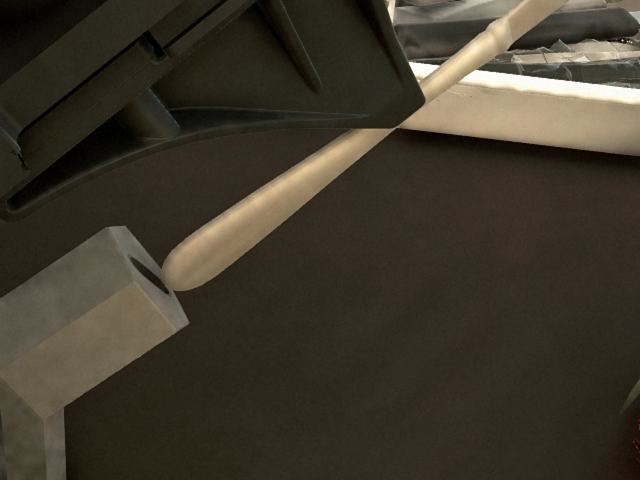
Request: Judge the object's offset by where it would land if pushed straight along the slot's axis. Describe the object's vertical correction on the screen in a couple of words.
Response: Move it up
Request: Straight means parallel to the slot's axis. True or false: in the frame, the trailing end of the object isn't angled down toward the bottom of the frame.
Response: True
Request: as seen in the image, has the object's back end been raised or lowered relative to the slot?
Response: it's been raised.
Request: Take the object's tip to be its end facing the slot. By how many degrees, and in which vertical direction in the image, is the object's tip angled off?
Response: 3° down
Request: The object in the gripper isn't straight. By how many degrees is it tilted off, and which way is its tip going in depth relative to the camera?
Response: 8°, tip toward the camera
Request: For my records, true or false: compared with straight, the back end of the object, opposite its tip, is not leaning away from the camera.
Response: False
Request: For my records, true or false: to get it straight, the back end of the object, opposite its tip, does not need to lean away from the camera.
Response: True
